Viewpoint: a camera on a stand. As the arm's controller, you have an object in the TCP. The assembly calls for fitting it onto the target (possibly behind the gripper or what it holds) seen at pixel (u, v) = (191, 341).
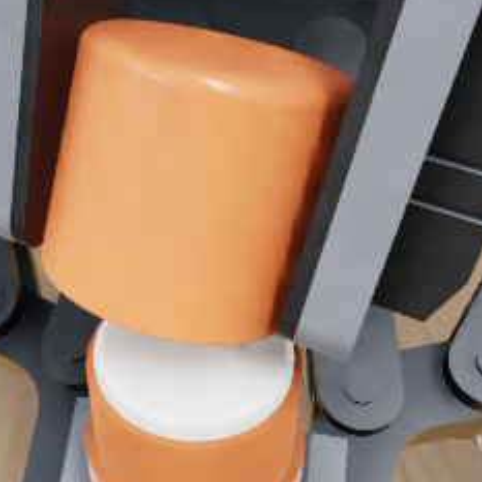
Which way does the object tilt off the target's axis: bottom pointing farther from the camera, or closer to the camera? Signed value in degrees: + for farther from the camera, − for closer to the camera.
-17

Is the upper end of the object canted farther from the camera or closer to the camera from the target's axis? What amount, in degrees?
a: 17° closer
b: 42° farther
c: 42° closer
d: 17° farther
d

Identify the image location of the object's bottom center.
[166, 275]

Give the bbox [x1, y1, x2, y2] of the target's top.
[93, 274, 292, 423]

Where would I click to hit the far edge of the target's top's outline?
[187, 272]

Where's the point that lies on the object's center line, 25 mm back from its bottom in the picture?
[222, 46]

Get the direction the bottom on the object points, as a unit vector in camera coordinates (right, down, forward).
[-0.19, 0.91, 0.36]

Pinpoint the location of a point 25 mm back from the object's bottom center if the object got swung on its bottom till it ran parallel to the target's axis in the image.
[156, 67]

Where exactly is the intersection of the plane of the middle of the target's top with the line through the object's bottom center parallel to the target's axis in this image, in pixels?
[169, 335]
